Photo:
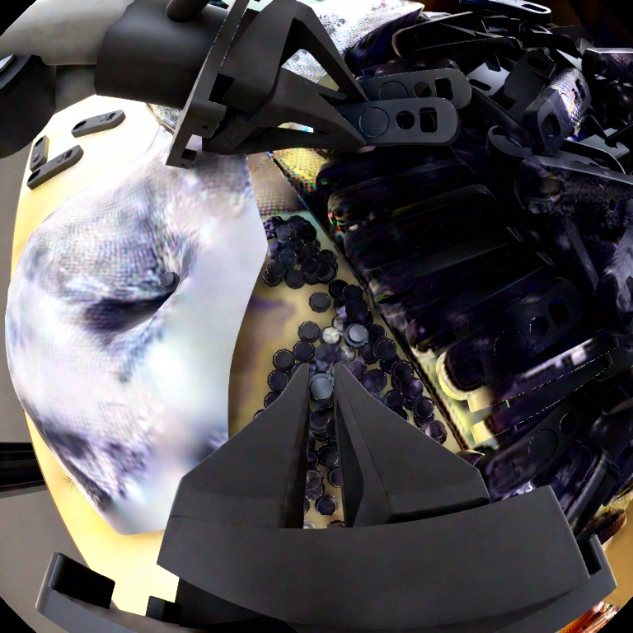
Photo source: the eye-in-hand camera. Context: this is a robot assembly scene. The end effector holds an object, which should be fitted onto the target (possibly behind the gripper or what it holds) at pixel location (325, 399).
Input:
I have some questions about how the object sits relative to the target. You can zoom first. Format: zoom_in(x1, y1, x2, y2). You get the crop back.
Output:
zoom_in(250, 340, 350, 440)
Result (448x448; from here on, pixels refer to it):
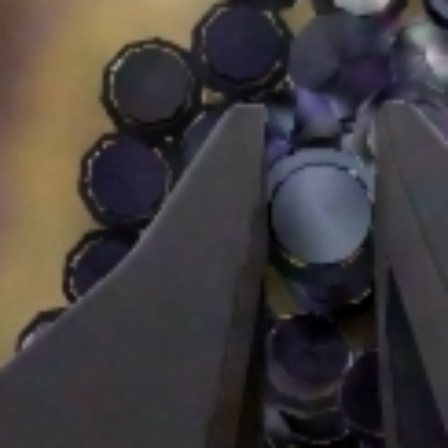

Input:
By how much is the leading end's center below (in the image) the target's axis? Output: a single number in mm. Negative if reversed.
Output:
-3.8

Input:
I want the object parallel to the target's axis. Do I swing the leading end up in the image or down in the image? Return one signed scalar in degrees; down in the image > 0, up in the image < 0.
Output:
-1

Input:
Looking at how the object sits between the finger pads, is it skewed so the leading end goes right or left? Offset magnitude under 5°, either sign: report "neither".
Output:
neither
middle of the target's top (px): [337, 265]
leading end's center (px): [319, 218]
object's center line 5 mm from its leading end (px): [321, 214]
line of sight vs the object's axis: 5°
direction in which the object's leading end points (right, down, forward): [-0.02, 0.32, 0.95]
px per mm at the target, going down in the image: 8.5
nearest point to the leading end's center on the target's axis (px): [354, 258]
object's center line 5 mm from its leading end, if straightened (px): [321, 215]
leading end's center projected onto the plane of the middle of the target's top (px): [308, 232]
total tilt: 1°
